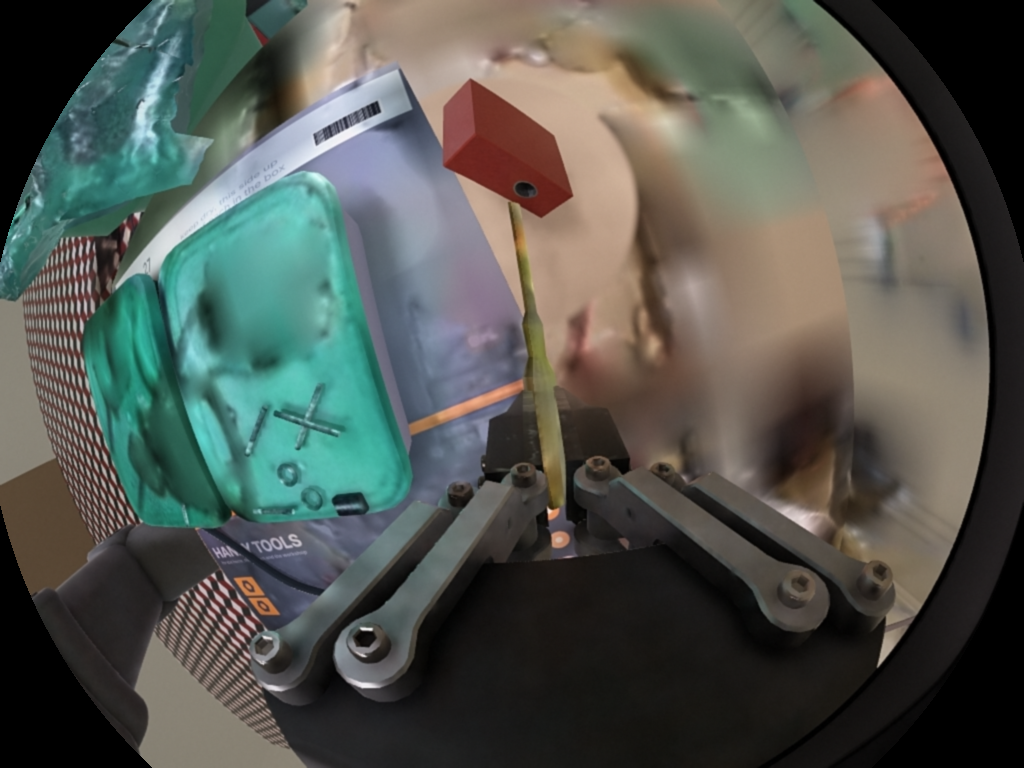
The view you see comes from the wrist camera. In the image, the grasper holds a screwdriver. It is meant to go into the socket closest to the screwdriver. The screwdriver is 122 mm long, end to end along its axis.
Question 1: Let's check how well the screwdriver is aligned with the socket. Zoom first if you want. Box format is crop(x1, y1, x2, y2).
crop(460, 170, 580, 290)
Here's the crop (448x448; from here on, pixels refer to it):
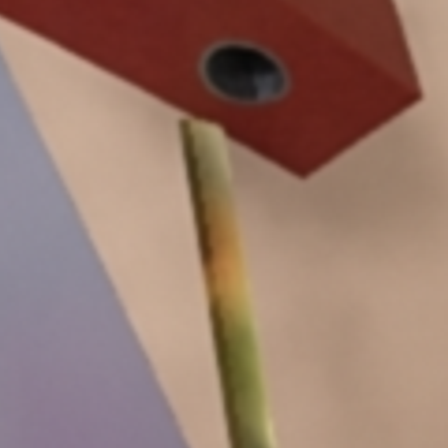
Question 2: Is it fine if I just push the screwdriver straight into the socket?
Not yet. Swing the screwdriver's back end 15° to the near side, pivoting on its leading end. Move the screwdriver 5.7 mm right and 4.4 mm to the near side. Then guide it straight in.
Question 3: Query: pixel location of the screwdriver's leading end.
(200, 125)
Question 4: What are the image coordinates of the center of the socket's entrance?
(244, 74)
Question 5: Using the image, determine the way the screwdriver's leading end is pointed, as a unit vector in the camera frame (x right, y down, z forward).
[-0.13, -0.99, -0.01]
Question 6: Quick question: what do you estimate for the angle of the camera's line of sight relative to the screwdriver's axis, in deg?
62°
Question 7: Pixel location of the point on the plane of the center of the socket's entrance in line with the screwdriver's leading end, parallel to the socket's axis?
(197, 109)
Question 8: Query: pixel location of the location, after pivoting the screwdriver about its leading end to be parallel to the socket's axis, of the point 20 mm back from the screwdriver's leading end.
(223, 264)
